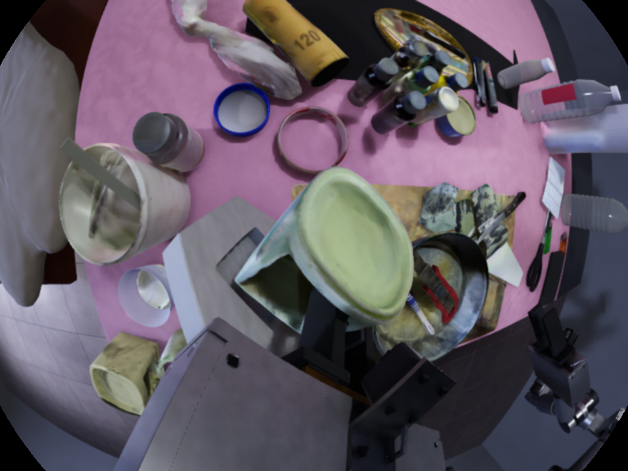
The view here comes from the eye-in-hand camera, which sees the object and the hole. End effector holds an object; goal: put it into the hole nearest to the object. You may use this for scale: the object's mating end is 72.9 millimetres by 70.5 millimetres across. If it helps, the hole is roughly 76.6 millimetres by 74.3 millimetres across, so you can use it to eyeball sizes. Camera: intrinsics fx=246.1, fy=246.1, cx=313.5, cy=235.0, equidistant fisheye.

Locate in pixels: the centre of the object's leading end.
(288, 277)
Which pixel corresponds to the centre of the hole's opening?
(263, 275)
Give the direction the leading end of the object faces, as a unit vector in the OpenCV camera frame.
[-0.58, 0.37, 0.72]
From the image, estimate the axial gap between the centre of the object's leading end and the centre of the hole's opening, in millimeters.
30.5
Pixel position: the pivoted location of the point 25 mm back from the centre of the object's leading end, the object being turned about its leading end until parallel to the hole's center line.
(311, 265)
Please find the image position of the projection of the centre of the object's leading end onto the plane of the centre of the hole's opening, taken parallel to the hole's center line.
(264, 288)
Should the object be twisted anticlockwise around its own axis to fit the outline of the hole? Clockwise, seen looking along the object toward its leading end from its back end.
no
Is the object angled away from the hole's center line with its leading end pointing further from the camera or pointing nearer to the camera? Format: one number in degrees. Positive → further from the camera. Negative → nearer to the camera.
17
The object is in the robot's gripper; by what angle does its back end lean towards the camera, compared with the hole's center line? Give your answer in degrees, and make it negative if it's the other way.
17
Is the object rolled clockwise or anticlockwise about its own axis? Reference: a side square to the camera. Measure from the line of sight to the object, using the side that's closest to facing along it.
anticlockwise
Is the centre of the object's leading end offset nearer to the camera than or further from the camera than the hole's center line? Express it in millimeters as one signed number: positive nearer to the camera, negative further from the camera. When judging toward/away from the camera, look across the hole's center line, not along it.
7.6
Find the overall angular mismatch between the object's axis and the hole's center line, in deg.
17
